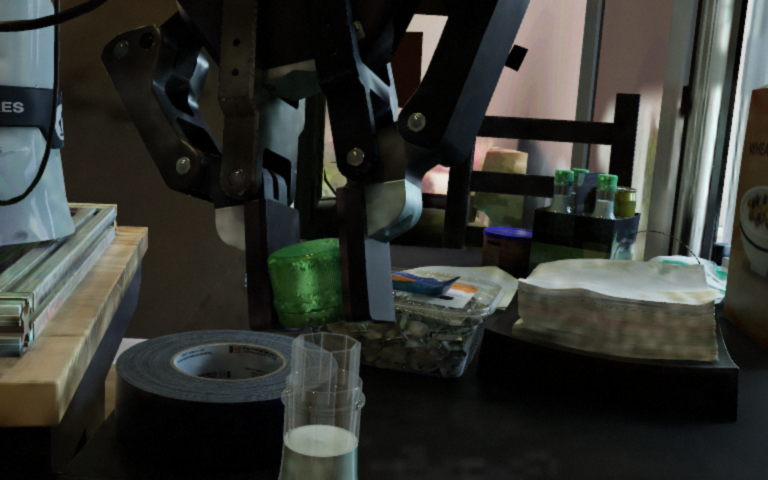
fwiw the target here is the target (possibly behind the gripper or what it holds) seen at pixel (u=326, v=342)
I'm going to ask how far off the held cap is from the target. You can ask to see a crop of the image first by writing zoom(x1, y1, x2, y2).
zoom(180, 230, 400, 450)
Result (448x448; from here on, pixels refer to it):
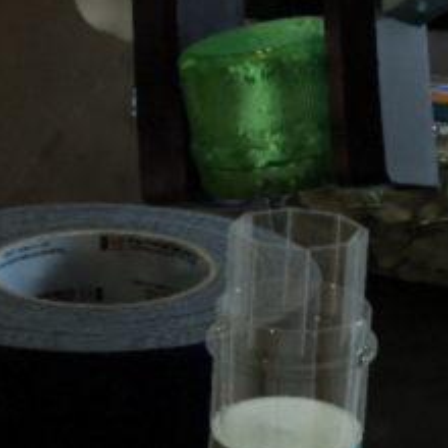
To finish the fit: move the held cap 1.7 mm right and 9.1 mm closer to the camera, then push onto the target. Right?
Not yet. That move goes the wrong way. Tilt the held cap's top 14° right, pivoting on its lower end. Shift the held cap 1.7 mm right and 9.1 mm farther from the camera. Then guide it straight on.
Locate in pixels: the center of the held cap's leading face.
(290, 170)
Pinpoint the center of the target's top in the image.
(298, 228)
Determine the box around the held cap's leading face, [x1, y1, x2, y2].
[202, 143, 377, 200]
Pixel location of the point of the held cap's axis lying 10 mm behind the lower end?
(276, 102)
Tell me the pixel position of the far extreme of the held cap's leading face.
(291, 147)
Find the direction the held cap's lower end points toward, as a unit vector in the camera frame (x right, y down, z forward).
[0.17, 0.97, 0.18]
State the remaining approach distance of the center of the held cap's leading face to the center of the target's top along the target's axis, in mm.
11.3 mm
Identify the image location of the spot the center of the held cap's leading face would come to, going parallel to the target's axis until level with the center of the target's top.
(285, 247)
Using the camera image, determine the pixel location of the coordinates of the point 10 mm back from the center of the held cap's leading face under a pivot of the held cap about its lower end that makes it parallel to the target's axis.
(294, 101)
